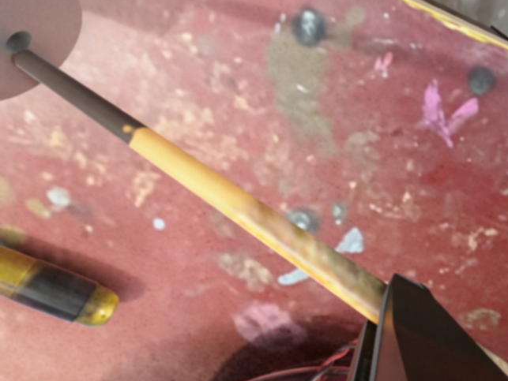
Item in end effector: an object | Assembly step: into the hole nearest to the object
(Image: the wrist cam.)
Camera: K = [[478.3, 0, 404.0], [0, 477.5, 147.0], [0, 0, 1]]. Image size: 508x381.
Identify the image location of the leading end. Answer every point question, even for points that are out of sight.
(20, 55)
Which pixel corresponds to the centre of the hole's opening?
(18, 42)
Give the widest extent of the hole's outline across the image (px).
28
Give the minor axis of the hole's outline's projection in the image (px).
19
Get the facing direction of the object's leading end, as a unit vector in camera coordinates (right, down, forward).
[-0.83, -0.54, 0.10]
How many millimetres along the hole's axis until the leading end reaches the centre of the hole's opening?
1 mm
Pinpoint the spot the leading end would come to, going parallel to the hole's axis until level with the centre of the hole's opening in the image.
(17, 53)
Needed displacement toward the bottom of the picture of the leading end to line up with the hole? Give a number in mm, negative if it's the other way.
-3
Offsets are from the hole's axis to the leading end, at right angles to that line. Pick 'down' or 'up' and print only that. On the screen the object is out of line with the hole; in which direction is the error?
down
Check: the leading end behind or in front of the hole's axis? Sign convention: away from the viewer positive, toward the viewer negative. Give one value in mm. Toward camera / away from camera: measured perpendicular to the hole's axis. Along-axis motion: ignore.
3
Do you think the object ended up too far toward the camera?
No
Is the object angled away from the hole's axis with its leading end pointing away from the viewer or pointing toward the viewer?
Away
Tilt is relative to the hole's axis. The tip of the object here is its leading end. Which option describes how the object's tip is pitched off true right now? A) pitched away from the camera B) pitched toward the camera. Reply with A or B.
A
